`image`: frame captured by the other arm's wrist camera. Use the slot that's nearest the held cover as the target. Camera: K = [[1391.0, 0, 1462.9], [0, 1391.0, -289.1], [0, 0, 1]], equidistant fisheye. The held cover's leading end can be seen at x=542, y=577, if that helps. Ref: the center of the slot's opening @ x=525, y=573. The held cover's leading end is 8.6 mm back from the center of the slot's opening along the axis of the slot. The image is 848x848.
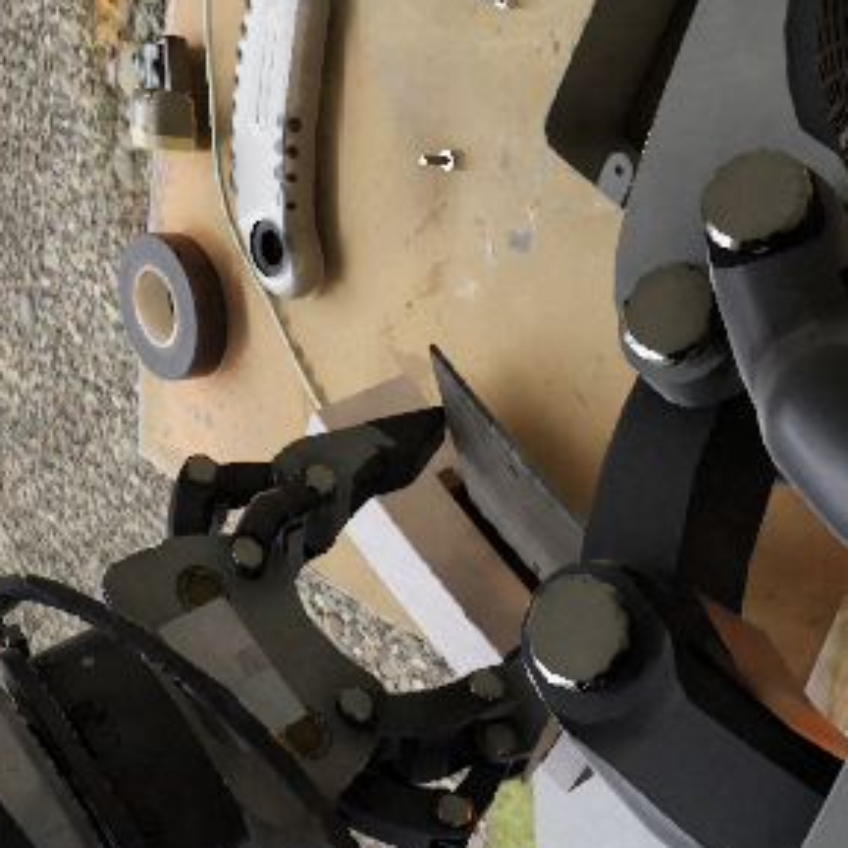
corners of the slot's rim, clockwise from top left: x=447, y=489, x=461, y=482, x=608, y=655, x=595, y=664
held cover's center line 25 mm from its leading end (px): x=536, y=553
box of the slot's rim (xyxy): [447, 482, 608, 664]
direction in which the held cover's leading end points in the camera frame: [-0.46, 0.75, 0.47]
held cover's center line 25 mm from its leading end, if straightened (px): x=561, y=540
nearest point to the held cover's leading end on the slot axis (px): x=531, y=560

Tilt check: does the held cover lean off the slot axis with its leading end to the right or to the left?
right

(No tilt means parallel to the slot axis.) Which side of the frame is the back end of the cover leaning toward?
Left

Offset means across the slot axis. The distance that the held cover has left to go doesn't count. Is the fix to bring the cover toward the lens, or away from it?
Away from the lens, 3 mm.

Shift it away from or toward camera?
Away

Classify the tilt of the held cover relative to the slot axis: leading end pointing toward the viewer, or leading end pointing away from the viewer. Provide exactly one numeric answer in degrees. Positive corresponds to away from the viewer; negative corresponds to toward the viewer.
19

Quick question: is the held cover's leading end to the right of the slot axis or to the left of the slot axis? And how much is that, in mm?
right, 5 mm

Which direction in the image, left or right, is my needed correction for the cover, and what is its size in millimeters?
Left, 5 mm
